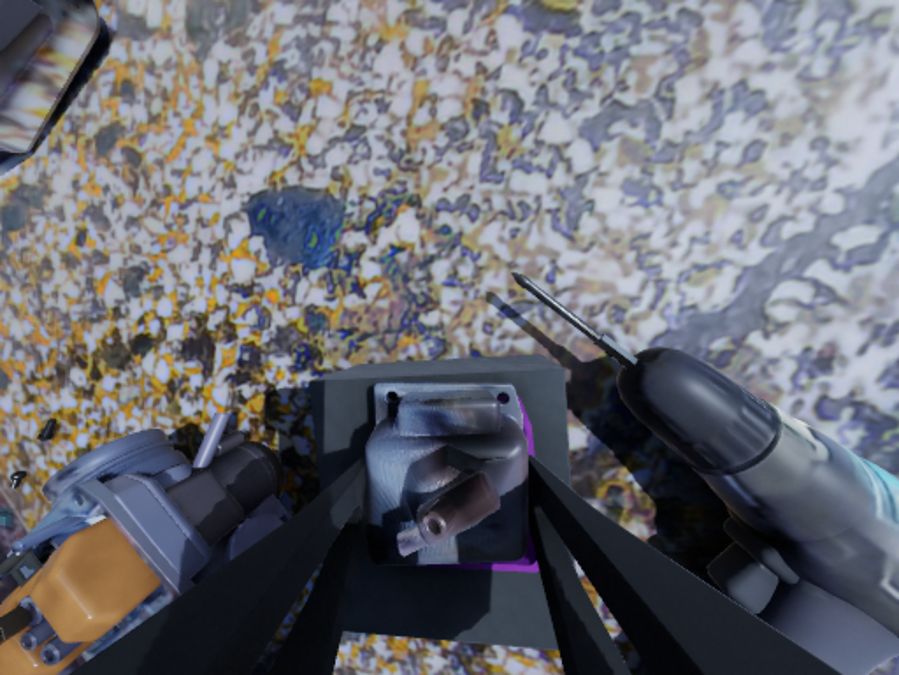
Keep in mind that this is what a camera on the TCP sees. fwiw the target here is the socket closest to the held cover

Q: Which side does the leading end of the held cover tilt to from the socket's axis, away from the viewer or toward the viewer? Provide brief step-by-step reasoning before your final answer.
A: If it were straight, the held cover would be seen about 29° from end-on
It's seen about 28° from end-on
Its tail end leans 29 - 28 = 1° toward the viewer, so its leading end points away from the viewer
Answer: Away
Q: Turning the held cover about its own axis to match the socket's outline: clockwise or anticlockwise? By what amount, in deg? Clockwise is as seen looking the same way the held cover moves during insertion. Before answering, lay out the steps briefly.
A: Across its leading end, its midline runs from [375, 464] to [522, 465]
Matched to the socket, that would run from [375, 470] to [522, 459]
So it's rolled about 5° clockwise
Answer: Anticlockwise, 5°
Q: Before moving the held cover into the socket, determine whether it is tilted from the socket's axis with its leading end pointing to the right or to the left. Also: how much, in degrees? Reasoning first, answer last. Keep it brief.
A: Leading end at [449, 464]
30 mm back along its center line: [450, 518]
If it were straight, that would be at [435, 518]
The difference has a component of 14.6 px to the right
At about 3.46 px/mm, that's 14.6 / 3.46 = 4.2 mm
Its tail end leans asin(4.2 / 30) = 8° that way, so its leading end points to the left
Answer: Left, 8°
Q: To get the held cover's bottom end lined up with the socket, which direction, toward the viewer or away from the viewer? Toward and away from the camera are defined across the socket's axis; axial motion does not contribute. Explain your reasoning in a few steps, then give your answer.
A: Leading end at [449, 464], socket at [460, 484]
Gap along the axis ≈ 5.8 mm
Pushed straight in, it lands at [451, 457]
Its miss has a component of 23.5 px toward the viewer
Scale that way ≈ 2.27 px/mm
Offset = 23.5 / 2.27 = 10.4 mm
Answer: Away
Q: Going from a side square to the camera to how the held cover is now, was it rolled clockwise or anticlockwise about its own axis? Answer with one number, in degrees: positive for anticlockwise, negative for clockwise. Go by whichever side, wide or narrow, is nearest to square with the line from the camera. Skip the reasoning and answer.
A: -2
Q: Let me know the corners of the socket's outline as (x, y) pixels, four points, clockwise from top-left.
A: [385, 406], [529, 401], [539, 566], [398, 559]
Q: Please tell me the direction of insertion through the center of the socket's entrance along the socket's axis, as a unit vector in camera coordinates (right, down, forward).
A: [0.14, -0.06, 0.99]
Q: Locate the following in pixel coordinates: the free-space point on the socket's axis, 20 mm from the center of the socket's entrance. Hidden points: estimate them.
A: [455, 518]
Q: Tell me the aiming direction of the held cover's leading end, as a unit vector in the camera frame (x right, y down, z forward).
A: [-0.01, -0.05, 1.00]
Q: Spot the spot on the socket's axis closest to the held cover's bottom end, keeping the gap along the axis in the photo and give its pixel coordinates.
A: [459, 493]
